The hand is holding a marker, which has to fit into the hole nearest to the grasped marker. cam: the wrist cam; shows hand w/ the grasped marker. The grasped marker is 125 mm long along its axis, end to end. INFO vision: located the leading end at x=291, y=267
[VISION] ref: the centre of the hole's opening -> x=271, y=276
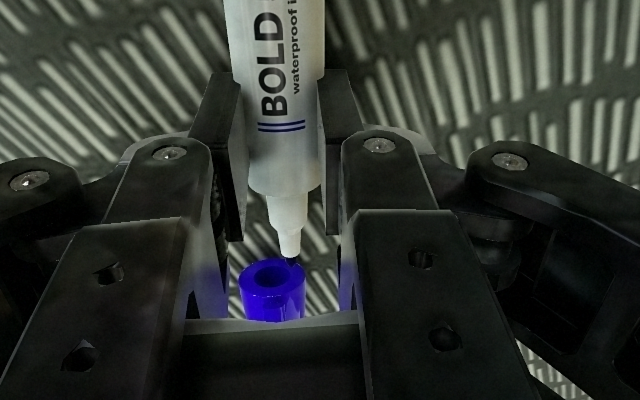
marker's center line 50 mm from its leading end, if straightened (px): x=284, y=143
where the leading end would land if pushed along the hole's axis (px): x=292, y=276

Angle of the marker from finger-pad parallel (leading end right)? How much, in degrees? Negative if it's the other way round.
0.6
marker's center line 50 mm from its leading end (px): x=283, y=144
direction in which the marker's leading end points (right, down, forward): [0.00, 0.73, 0.68]
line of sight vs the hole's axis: 37.8°
